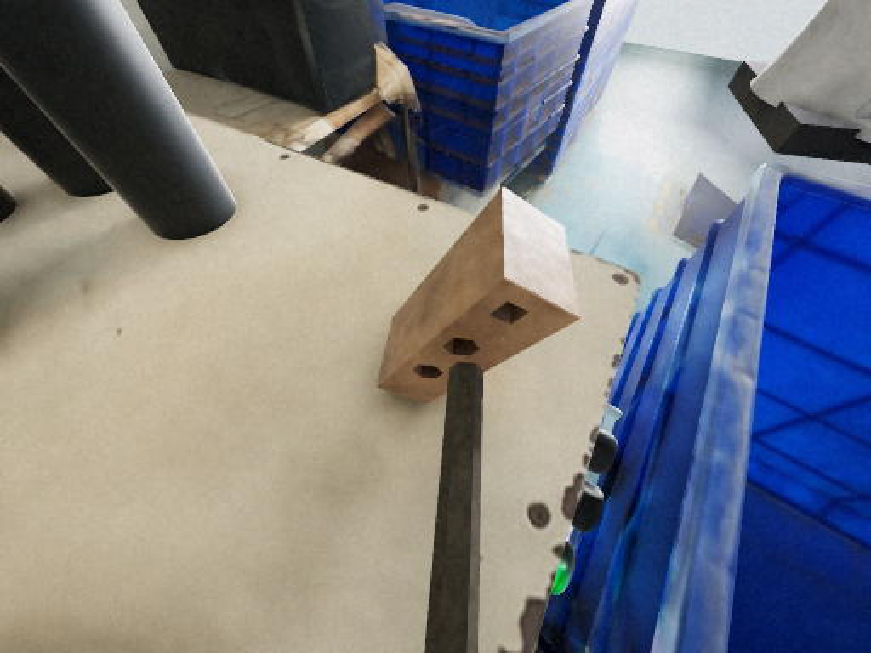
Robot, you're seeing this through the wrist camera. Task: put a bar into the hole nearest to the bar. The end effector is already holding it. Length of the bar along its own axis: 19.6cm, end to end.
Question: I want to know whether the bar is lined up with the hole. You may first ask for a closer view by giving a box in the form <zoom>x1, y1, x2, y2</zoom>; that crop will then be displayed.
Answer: <zoom>400, 280, 600, 480</zoom>
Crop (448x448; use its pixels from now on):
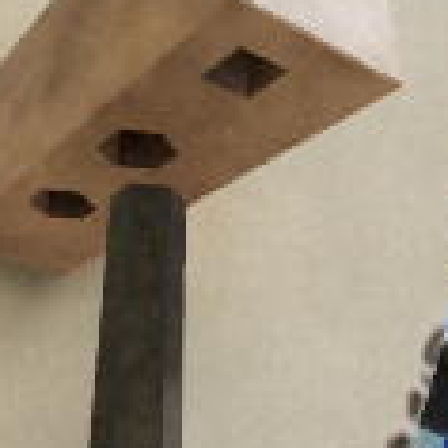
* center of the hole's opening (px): (137, 150)
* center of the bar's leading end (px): (148, 200)
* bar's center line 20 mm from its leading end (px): (140, 353)
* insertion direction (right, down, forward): [0.11, -0.82, 0.57]
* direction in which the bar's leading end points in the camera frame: [0.10, -0.81, 0.57]
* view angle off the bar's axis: 62°
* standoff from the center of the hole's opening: 12.5 mm
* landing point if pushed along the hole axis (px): (153, 121)
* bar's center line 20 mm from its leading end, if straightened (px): (138, 353)

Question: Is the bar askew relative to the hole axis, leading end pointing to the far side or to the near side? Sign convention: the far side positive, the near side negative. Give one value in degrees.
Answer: 1

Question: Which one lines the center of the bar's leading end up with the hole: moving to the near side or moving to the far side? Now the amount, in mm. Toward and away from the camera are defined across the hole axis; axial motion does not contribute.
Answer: far side, 8.2 mm

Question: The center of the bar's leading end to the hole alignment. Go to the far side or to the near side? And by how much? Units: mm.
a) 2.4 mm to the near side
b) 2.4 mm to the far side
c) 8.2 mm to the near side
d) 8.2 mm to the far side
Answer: d
